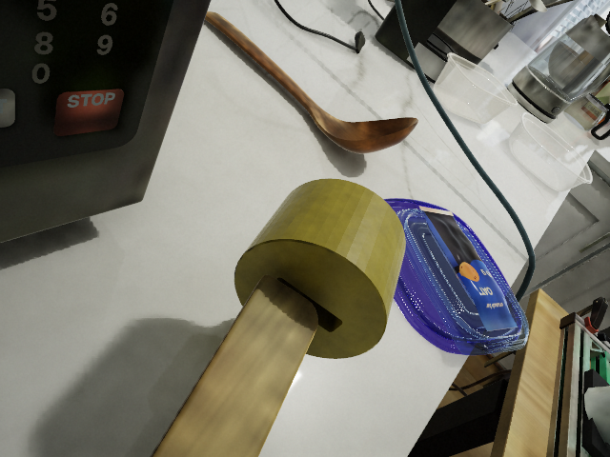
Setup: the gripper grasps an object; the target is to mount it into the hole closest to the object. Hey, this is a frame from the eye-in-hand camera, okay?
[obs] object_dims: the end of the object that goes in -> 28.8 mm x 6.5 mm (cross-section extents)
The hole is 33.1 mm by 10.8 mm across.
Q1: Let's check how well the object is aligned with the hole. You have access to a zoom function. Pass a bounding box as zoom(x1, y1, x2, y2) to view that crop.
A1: zoom(120, 130, 430, 440)
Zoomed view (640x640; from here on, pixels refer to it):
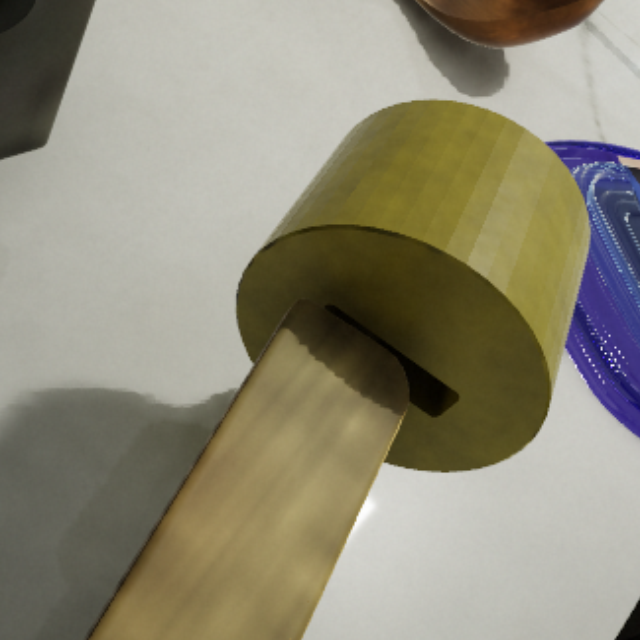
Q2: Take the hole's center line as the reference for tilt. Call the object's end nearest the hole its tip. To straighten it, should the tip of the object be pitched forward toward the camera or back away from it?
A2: The tip should be pitched forward toward the camera.
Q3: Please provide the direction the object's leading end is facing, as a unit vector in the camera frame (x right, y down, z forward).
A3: [0.34, -0.51, 0.79]
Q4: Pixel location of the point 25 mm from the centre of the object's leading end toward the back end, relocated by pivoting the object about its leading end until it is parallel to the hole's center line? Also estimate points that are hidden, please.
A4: (306, 438)
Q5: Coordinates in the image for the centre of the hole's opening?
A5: (383, 362)
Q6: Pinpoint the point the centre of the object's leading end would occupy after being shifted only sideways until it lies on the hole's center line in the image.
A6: (378, 371)
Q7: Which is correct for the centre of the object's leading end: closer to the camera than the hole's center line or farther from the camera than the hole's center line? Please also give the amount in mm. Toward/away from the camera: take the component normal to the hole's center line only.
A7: 6.0 mm closer
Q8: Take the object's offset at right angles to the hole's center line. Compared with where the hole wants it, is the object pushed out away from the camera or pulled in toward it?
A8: Pulled in
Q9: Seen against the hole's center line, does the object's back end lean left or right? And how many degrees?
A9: 1 degree left
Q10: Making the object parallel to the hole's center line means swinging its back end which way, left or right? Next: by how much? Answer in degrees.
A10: 1 degree right
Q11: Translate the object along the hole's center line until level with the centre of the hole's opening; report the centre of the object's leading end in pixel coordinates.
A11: (364, 330)
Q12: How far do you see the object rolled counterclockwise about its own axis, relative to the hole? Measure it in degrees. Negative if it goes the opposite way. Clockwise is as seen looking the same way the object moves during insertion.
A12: -1
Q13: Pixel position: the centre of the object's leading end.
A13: (359, 339)
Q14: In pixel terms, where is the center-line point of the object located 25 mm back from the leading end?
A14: (306, 433)
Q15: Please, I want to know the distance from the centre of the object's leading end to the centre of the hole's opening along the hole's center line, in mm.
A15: 2.7
